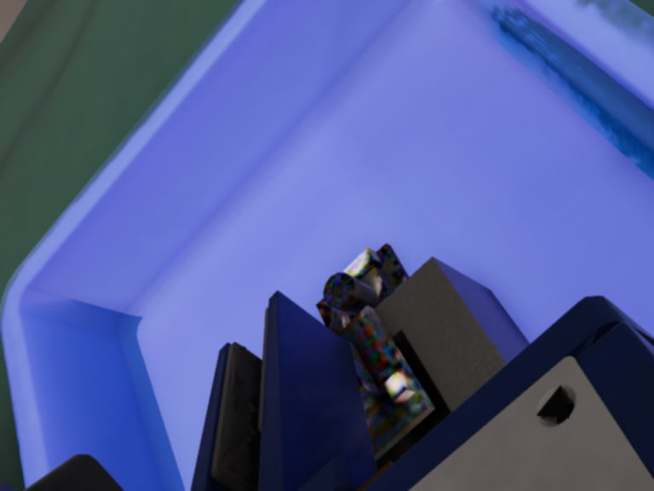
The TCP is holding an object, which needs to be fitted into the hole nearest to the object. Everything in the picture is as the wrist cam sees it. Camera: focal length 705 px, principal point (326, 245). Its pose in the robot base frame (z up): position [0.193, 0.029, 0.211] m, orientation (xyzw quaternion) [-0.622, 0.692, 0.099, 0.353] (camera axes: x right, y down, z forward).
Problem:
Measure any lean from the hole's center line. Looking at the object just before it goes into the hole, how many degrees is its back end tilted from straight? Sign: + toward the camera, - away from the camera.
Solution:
-2°

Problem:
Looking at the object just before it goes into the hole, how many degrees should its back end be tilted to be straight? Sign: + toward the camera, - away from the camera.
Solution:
+2°

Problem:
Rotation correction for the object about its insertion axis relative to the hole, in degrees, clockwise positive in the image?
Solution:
+2

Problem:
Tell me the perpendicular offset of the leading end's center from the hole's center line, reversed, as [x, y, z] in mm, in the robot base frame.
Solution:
[-9.4, -7.7, 0.0]

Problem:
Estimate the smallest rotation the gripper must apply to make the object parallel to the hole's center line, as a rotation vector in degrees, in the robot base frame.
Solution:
[2, -2, 0]

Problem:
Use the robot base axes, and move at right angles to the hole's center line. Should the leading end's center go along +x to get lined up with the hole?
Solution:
No

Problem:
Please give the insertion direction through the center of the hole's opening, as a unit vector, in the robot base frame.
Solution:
[0.00, 0.00, -1.00]

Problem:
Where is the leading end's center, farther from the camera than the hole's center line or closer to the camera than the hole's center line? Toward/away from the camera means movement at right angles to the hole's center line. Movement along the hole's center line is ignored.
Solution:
Farther

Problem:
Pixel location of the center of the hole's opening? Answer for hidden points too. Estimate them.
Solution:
(381, 429)

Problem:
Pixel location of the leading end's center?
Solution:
(356, 397)

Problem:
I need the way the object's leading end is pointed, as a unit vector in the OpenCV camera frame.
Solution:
[0.63, 0.33, 0.70]

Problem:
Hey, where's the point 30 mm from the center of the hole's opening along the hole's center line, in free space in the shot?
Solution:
(314, 416)

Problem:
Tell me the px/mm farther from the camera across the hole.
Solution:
3.0

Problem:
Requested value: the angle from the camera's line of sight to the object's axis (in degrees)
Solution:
39

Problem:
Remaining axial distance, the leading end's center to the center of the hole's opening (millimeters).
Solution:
1.4 mm

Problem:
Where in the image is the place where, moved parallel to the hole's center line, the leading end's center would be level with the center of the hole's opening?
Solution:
(359, 398)

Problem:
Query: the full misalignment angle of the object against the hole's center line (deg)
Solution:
2
